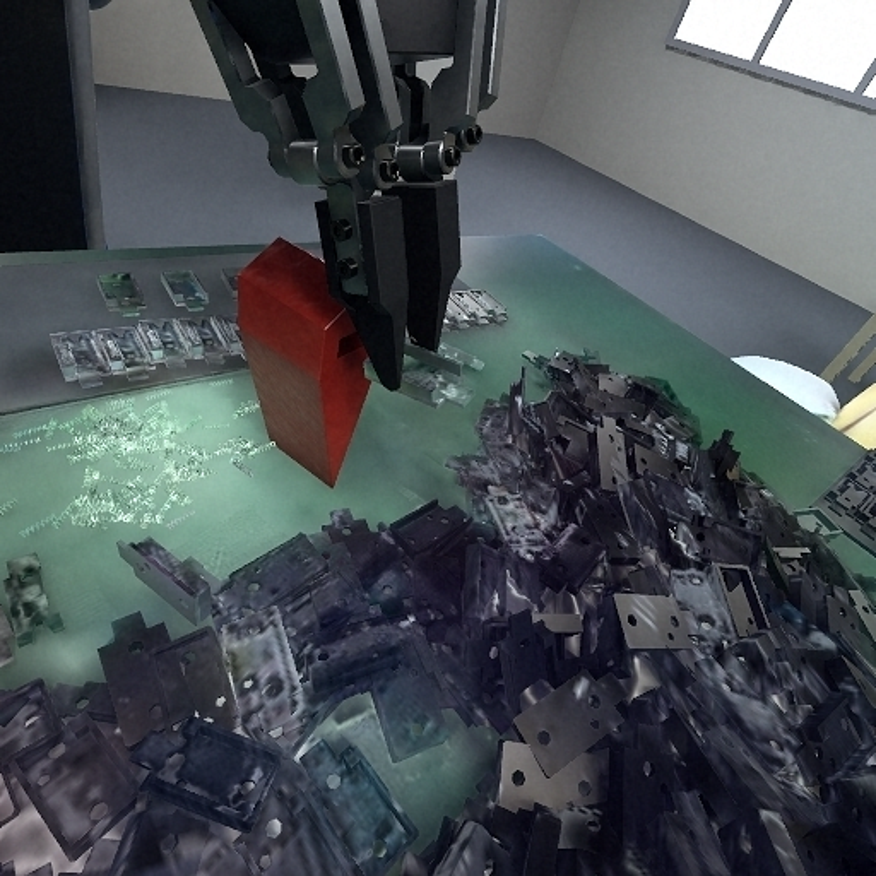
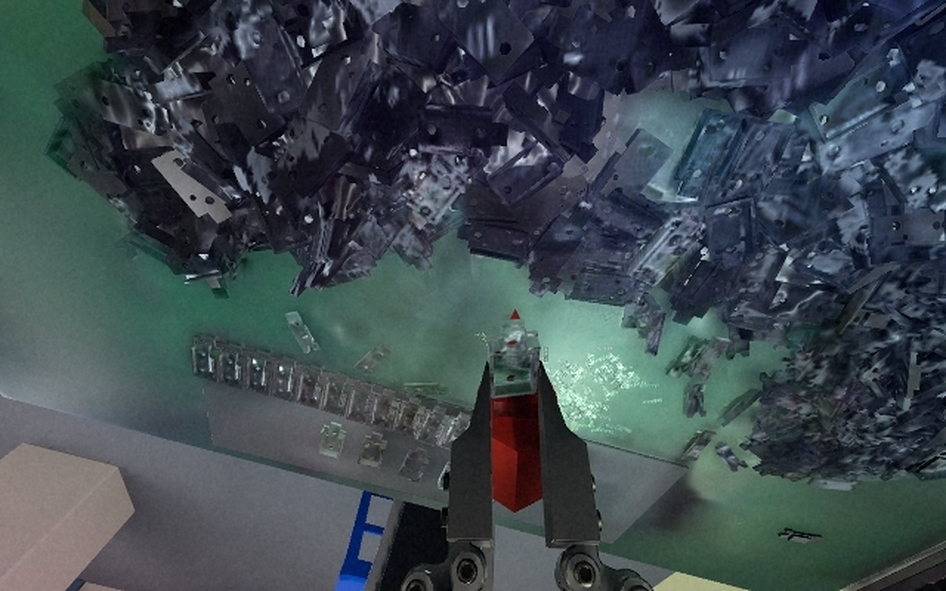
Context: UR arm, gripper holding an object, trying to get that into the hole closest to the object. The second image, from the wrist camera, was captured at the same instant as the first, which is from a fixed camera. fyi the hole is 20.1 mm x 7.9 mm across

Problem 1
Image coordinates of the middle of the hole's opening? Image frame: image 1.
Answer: [357, 340]
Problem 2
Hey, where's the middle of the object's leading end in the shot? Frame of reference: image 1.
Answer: [379, 356]
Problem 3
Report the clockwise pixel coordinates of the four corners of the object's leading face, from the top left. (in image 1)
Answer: [361, 362], [394, 336], [395, 351], [363, 377]
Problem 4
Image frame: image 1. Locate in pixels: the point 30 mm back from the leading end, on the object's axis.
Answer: [450, 385]
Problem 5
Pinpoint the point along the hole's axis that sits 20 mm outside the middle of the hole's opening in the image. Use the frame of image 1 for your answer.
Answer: [401, 367]
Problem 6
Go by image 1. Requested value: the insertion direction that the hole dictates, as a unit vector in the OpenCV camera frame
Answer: [-0.80, -0.53, 0.30]
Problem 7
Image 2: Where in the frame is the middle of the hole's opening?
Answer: [517, 409]
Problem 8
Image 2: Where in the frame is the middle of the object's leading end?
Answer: [512, 389]
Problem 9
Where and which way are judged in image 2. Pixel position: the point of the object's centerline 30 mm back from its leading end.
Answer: [513, 341]
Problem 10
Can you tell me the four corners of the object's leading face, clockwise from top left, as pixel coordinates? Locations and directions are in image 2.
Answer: [489, 385], [532, 380], [535, 393], [491, 398]
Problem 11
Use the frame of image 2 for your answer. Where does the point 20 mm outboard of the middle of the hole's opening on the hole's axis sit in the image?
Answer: [518, 374]
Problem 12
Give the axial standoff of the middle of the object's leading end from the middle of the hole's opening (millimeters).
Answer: 8.9 mm
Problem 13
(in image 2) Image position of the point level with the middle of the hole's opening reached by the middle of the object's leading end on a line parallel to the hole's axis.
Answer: [511, 404]
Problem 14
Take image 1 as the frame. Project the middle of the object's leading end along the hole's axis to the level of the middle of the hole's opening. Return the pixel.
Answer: [360, 344]
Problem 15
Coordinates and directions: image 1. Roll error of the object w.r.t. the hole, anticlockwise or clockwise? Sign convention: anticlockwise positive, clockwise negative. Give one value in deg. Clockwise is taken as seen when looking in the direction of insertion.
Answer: 10
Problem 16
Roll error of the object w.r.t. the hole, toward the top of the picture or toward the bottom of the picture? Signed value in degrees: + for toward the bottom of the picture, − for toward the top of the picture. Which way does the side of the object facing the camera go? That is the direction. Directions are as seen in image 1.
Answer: 10
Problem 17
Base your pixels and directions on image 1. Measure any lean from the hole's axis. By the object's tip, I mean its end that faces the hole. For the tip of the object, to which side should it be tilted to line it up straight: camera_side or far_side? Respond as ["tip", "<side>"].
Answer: ["tip", "camera_side"]
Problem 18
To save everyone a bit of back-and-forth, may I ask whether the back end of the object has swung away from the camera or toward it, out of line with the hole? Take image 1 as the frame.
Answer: Toward
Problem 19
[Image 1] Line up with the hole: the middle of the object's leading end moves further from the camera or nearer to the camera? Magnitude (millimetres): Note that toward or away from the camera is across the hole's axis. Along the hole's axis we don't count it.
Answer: Nearer, 3.6 mm
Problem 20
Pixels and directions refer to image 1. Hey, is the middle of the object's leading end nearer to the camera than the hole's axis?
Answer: No
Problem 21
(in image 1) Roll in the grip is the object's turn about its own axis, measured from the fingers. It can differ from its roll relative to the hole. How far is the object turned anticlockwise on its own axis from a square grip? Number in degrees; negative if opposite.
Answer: 7
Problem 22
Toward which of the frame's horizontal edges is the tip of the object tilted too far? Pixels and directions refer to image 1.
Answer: Toward the bottom edge
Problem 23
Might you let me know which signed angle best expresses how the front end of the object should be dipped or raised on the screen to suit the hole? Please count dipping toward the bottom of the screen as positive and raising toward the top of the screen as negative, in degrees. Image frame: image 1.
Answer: -8°
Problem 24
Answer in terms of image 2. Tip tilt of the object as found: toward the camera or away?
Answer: As found, the tip is tilted 10° away from the camera.
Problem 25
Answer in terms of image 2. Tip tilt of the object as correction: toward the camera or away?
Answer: As correction, the tip should be tilted 10° toward the camera.
